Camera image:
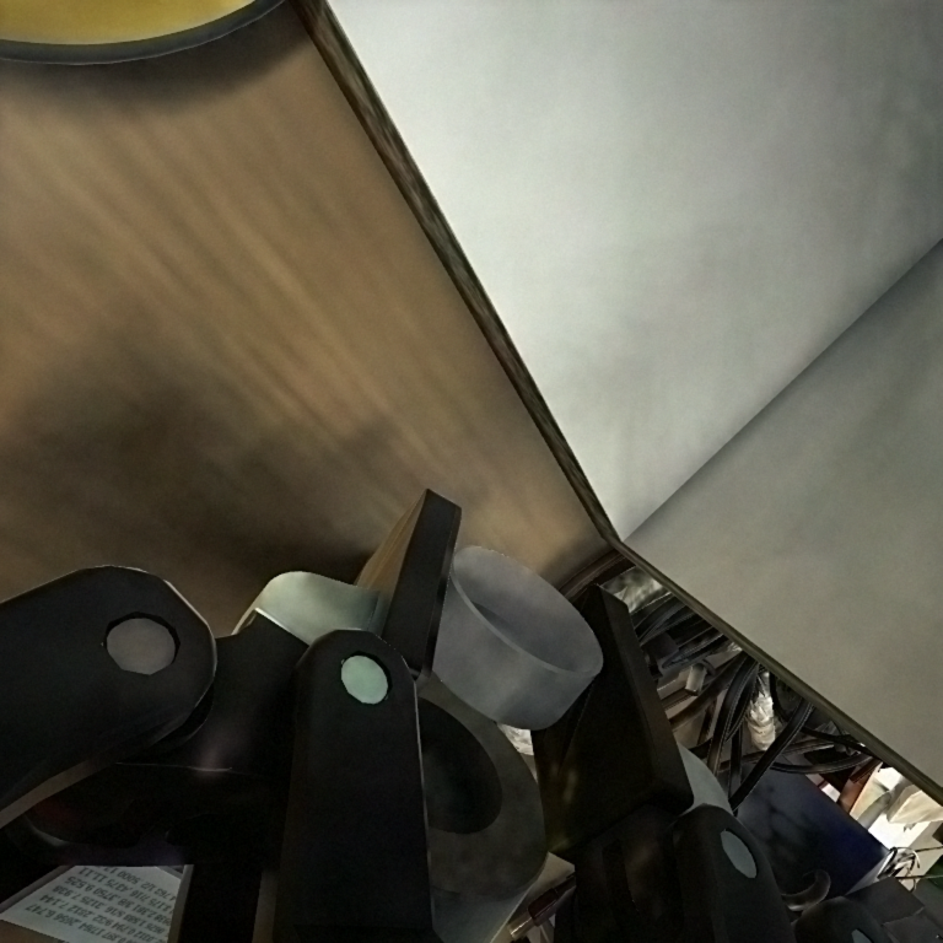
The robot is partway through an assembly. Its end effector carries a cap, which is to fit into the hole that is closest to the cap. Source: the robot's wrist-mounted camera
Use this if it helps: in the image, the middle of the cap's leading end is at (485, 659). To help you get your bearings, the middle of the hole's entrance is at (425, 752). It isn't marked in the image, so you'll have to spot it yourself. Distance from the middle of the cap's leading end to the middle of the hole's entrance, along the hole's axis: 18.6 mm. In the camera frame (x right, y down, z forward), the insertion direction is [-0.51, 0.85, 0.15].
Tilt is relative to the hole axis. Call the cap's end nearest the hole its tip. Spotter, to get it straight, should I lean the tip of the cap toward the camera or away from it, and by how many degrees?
Toward the camera, 6°

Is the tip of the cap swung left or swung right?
It's swung left.

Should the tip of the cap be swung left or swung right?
It should be swung right.
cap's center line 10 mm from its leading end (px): (521, 611)
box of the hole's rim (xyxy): [344, 688, 502, 833]
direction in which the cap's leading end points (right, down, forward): [-0.54, 0.80, 0.27]
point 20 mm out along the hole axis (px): (490, 652)
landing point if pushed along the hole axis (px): (426, 751)
